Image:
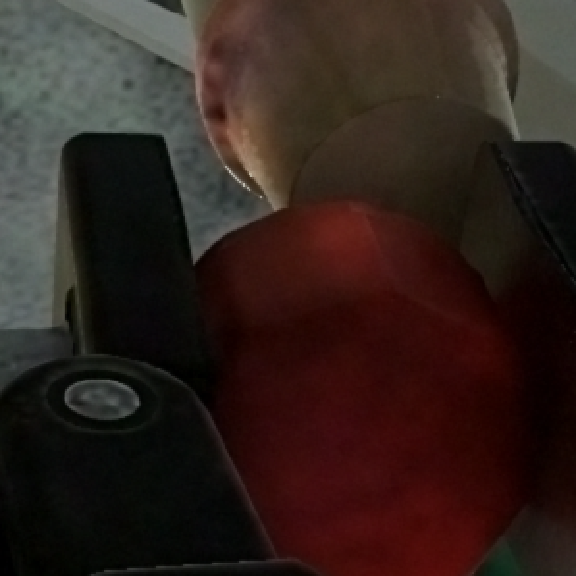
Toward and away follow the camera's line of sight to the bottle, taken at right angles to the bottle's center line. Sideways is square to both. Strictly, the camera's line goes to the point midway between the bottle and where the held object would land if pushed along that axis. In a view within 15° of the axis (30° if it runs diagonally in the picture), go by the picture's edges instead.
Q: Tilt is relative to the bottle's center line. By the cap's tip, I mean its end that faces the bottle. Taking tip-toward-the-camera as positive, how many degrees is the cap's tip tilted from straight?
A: -7 degrees
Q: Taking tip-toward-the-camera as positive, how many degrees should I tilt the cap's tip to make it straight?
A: 7 degrees
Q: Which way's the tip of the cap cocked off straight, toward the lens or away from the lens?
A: Away
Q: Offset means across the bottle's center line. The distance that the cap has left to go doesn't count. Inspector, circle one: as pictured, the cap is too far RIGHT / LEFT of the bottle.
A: Left
